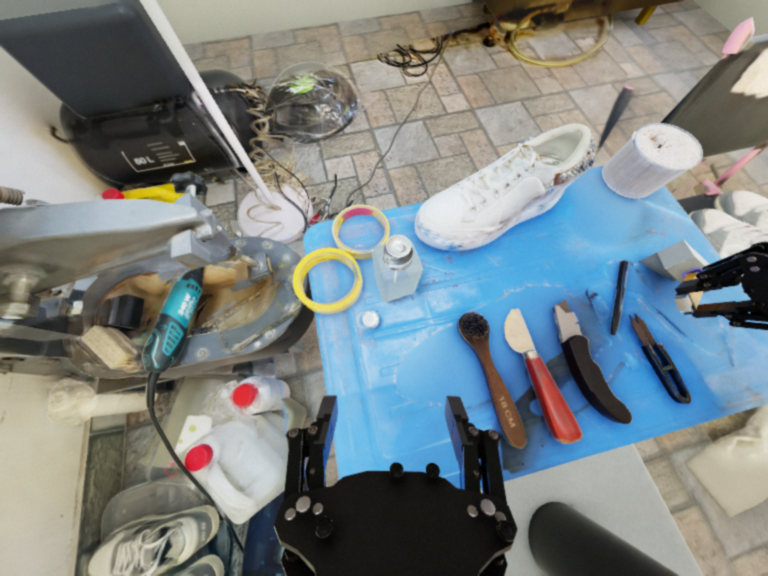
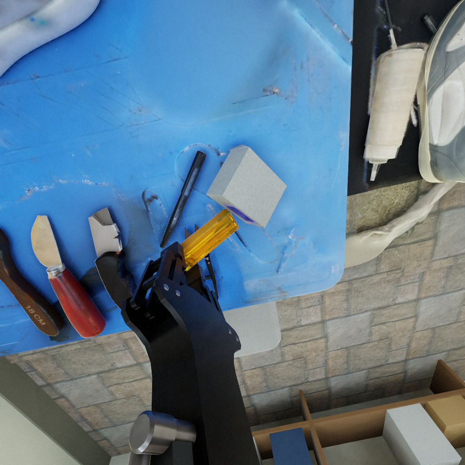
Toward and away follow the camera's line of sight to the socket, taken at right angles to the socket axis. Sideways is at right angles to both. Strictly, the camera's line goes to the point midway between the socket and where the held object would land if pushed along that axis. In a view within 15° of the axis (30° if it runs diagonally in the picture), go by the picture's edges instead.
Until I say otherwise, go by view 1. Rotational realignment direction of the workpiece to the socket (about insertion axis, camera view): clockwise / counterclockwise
counterclockwise
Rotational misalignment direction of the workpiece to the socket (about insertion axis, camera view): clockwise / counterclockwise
clockwise
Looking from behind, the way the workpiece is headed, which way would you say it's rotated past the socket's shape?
Clockwise.
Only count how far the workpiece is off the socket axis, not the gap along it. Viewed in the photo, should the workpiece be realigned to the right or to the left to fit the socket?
Right
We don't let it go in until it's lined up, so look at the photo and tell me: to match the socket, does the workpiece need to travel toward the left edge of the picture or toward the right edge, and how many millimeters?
Toward the right edge, 2.8 mm
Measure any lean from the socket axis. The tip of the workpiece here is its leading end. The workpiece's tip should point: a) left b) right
a
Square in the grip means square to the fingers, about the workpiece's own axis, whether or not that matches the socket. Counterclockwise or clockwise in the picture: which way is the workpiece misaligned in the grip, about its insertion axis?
clockwise
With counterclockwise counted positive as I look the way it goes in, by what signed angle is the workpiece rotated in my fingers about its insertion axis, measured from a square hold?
-7.6°
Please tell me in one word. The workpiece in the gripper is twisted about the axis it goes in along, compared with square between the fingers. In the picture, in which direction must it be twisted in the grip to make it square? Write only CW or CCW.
CCW
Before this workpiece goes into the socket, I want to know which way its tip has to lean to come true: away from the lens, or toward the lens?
Toward the lens
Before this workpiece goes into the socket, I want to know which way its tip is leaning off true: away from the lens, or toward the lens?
Away from the lens
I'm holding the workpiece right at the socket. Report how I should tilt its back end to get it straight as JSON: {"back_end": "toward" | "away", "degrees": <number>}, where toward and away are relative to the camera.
{"back_end": "away", "degrees": 17.2}
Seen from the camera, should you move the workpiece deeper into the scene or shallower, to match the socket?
Deeper
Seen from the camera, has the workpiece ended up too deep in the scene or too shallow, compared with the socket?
Too shallow
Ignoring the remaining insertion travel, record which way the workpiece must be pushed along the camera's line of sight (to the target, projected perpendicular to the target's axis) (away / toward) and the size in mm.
Away, 4.1 mm
